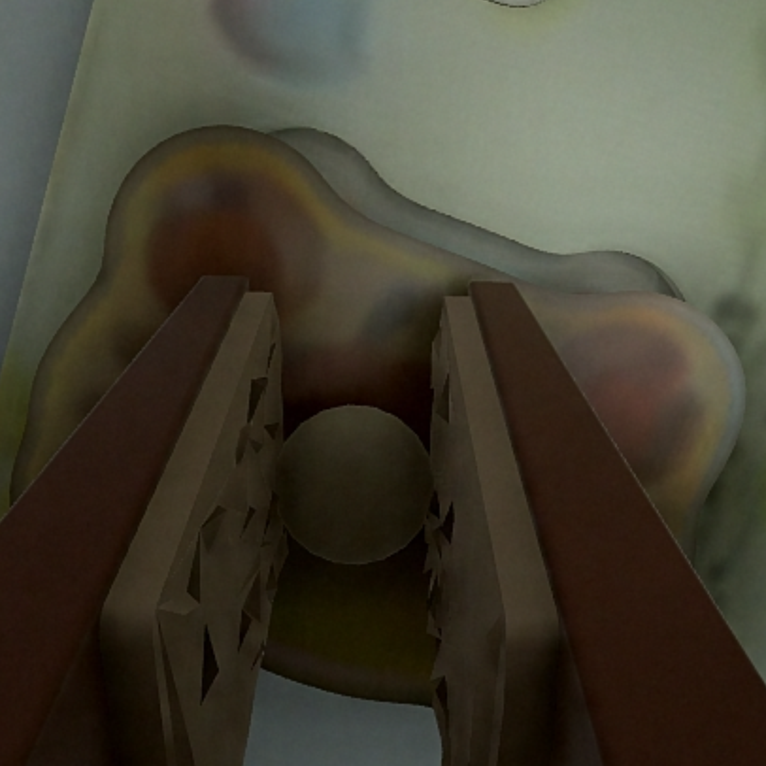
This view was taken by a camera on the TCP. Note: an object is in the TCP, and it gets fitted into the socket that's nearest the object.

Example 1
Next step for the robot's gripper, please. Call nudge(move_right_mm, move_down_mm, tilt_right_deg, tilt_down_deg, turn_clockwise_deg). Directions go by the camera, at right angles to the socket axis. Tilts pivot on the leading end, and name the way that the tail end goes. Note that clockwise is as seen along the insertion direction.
nudge(4.0, -1.9, 0, 8, 0)

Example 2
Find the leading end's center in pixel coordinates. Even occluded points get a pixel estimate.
(380,453)

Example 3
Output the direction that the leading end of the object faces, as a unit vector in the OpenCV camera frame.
[-0.02, -0.13, 0.99]

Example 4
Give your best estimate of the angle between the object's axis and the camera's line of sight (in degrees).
8°

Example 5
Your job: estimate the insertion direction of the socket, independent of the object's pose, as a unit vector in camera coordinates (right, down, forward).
[-0.02, -0.27, 0.96]

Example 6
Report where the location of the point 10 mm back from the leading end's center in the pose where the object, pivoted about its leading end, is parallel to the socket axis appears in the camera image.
(381,488)

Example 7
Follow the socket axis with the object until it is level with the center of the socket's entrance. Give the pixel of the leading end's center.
(378,401)

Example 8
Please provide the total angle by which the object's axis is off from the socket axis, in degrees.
8°
